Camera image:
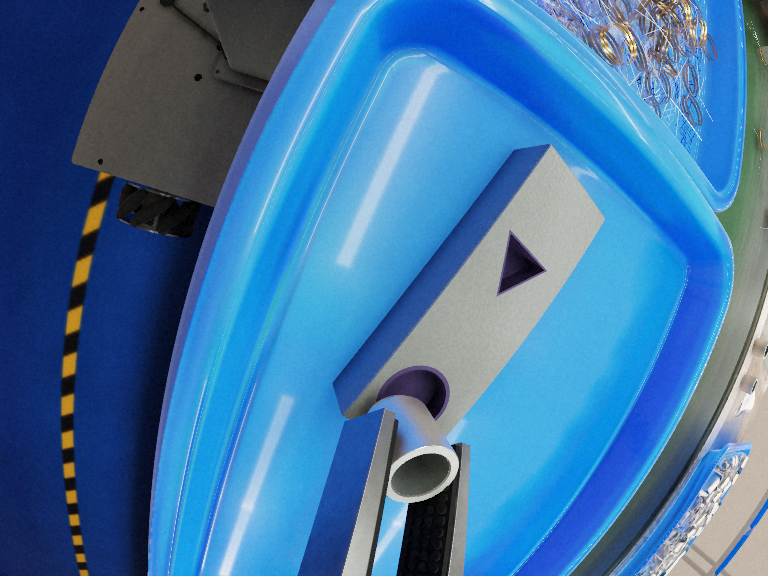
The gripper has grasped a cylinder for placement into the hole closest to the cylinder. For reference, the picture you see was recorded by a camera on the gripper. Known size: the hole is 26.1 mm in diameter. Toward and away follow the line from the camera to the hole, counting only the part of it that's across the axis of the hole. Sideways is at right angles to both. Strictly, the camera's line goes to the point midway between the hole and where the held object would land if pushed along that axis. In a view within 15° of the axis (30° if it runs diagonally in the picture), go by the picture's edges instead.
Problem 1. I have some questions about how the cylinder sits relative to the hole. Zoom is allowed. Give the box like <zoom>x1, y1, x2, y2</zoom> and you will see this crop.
<zoom>310, 330, 530, 550</zoom>
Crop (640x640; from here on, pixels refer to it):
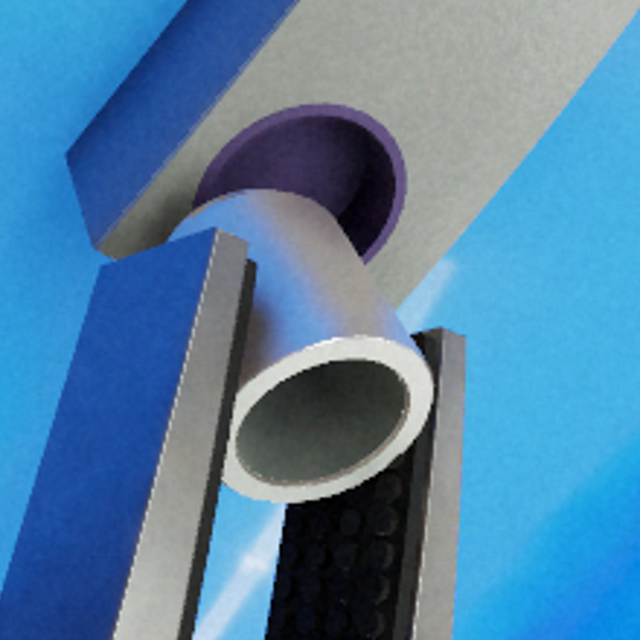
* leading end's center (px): [242, 257]
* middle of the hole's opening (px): [302, 206]
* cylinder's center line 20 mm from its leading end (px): [291, 359]
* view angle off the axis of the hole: 36.2 deg
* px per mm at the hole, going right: 7.8
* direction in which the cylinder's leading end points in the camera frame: [-0.25, -0.29, 0.92]
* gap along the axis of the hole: 4 mm
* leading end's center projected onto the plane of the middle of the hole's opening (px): [233, 241]
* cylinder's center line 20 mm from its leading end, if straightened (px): [292, 350]

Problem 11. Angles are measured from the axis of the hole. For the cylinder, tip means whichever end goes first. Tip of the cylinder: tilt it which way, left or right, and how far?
1.9° to the left

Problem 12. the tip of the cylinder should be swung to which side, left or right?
left

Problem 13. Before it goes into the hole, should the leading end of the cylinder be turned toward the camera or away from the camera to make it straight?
away

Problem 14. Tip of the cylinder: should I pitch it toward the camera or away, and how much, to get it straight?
Away, 3.3°
